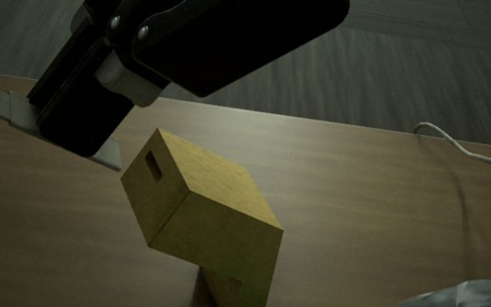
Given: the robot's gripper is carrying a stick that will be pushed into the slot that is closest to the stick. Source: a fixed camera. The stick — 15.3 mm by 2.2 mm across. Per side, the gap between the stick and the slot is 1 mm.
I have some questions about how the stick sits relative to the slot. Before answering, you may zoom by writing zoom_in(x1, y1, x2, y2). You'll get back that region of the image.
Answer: zoom_in(0, 30, 260, 290)
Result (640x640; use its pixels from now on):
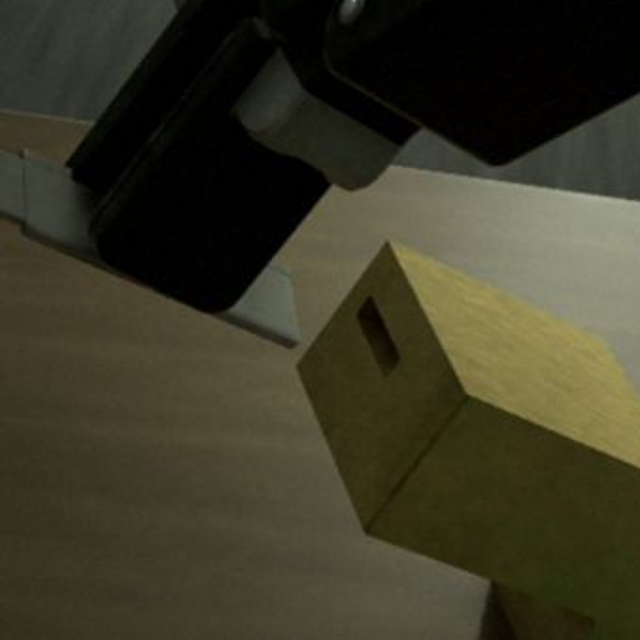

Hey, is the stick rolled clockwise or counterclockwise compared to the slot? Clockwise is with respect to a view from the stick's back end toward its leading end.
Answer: clockwise

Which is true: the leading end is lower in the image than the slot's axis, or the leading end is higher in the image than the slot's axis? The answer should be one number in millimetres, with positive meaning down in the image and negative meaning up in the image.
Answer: 1.4

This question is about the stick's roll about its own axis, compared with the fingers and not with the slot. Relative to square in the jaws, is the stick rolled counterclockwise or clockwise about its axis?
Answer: clockwise

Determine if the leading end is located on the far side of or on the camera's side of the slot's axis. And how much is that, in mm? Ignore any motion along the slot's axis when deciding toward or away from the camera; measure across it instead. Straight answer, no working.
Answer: camera's side, 4.1 mm

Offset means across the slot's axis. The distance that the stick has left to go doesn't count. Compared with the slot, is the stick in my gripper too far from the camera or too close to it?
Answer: It's too close to the camera.

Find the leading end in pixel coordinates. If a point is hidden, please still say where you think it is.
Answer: (292, 309)

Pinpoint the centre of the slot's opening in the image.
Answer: (377, 336)

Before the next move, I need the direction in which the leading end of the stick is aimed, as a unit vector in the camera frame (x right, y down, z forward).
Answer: [0.72, 0.35, 0.60]

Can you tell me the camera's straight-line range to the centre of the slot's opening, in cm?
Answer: 31.7 cm

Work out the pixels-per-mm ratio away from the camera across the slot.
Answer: 3.4

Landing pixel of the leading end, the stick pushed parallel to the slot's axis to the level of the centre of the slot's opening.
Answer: (387, 350)

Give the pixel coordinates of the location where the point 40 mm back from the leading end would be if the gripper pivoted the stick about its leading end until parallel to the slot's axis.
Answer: (44, 202)
